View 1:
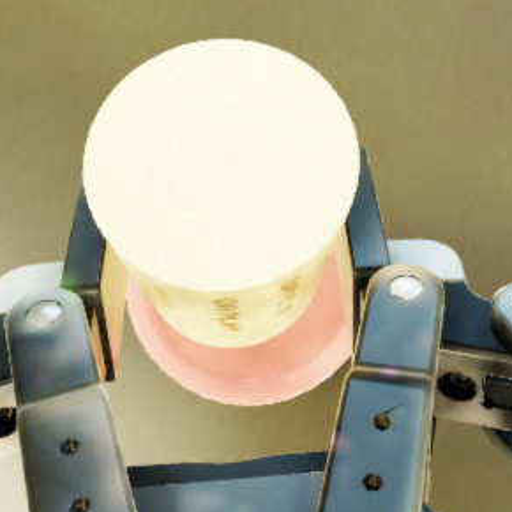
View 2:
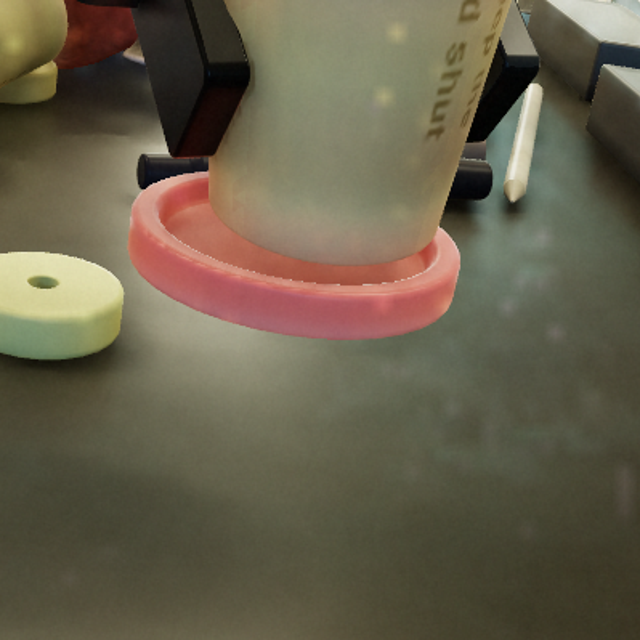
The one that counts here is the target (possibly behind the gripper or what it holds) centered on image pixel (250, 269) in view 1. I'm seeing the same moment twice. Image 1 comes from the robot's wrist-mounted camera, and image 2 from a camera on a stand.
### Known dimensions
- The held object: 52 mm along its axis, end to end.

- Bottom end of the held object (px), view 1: (233, 259)
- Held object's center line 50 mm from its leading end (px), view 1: (222, 161)
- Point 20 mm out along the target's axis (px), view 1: (240, 249)
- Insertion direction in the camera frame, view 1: [0.03, 0.40, 0.92]
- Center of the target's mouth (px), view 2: (297, 225)
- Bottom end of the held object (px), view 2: (323, 208)
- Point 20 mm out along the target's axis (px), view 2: (317, 106)
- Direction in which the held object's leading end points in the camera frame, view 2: [-0.13, 0.83, 0.54]
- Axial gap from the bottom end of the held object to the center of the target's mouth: 3.6 mm
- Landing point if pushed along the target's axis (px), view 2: (319, 229)
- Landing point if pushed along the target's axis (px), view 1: (235, 262)

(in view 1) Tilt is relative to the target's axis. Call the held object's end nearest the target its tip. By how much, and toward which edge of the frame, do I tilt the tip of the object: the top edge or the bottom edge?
7° toward the top edge

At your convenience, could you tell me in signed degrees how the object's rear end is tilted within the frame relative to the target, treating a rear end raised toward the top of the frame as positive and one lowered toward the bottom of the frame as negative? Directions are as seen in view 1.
+7°

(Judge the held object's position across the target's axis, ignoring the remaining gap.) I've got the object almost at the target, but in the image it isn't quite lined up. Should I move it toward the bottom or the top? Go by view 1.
bottom

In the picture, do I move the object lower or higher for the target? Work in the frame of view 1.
Move it lower in the picture.

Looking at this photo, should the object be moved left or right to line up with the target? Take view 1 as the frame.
It should be moved right.

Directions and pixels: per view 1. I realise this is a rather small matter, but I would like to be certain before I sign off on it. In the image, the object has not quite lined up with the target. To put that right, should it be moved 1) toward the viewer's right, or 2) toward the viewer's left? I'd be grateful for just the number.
1

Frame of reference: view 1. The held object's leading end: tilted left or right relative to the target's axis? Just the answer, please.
Left

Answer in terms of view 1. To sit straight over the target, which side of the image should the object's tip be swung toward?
Right

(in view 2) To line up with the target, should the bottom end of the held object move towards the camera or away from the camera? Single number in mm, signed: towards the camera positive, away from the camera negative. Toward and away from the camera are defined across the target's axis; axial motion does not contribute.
-0.1
